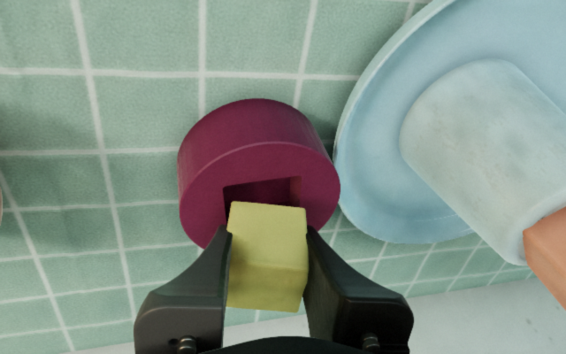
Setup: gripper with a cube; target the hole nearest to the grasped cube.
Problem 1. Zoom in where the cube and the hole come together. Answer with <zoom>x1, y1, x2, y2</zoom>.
<zoom>170, 110, 370, 310</zoom>
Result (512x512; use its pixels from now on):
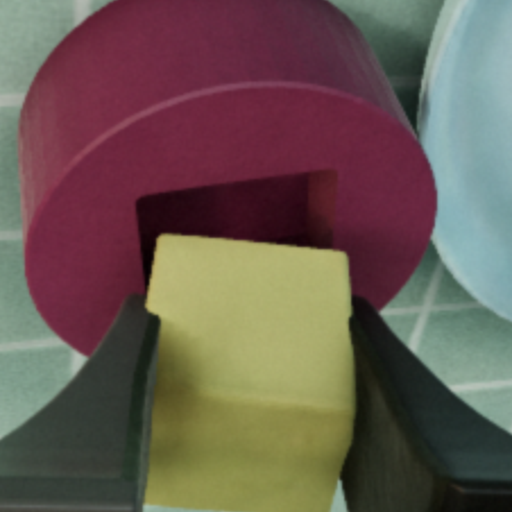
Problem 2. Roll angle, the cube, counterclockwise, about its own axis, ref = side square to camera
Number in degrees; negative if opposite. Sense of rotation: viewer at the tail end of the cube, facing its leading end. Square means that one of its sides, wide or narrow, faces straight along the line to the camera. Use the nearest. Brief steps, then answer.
Across its leading end, its midline runs from (155,298) to (336,314)
Square to the camera, that would run from (155,300) to (336,312)
So it's rolled about 2° clockwise
So: -2
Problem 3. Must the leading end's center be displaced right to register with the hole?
yes
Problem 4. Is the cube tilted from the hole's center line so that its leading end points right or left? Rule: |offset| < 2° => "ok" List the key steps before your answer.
Leading end at (246,306)
30 mm back along its center line: (236,441)
If it were straight, that would be at (281,440)
The difference has a component of 44.4 px left
At about 6.02 px/mm, that's 44.4 / 6.02 = 7.4 mm
Its tail end leans asin(7.4 / 30) = 14° that way, so its leading end points right
So: right
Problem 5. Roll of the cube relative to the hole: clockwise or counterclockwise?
clockwise
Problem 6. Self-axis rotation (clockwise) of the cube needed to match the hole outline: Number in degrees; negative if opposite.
-5
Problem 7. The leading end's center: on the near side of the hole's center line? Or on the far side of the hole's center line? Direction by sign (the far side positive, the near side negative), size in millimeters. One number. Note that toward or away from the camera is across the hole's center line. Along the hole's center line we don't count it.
6.9
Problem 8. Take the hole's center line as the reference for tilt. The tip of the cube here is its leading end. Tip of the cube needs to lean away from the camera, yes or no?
No
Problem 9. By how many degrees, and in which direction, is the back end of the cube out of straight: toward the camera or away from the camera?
4°, toward the camera
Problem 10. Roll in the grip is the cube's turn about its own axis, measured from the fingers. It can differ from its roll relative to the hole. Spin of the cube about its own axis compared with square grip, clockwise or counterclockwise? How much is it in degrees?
1° counterclockwise
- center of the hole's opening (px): (239,252)
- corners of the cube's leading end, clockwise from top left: (157,232), (349,250), (324,371), (153,356)
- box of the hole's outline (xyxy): [134, 166, 338, 330]
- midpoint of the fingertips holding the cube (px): (244,341)
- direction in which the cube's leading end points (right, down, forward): [0.02, -0.65, 0.76]
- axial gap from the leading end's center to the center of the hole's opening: 7.5 mm
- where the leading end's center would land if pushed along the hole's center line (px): (238,277)
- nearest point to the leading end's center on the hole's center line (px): (247,281)
